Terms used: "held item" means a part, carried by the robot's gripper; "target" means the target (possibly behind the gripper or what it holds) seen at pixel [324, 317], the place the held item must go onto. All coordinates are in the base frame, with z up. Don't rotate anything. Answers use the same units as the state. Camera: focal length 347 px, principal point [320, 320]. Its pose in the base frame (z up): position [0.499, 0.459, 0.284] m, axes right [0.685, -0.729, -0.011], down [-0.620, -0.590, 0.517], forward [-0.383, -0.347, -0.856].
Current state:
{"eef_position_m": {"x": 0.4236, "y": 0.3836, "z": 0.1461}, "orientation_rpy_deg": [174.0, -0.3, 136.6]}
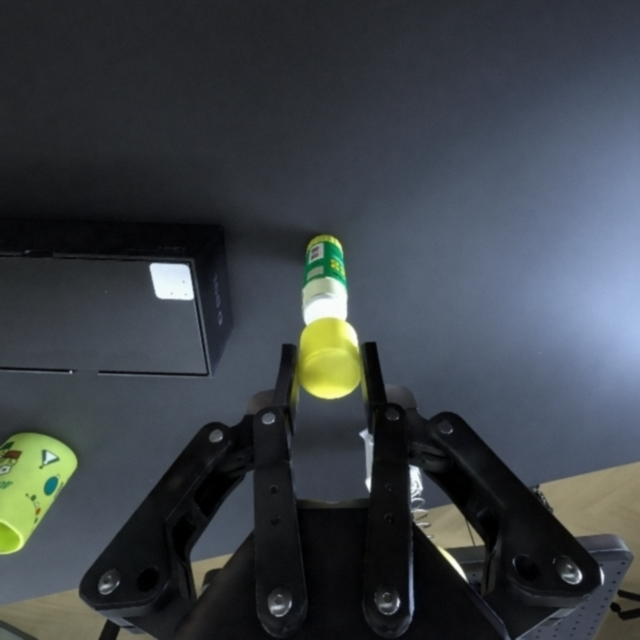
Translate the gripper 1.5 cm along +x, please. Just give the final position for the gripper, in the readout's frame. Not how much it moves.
{"x": 0.4386, "y": 0.3836, "z": 0.1461}
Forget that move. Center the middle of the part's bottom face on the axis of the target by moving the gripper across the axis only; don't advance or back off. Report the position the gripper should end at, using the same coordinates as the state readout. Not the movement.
{"x": 0.4248, "y": 0.3879, "z": 0.1461}
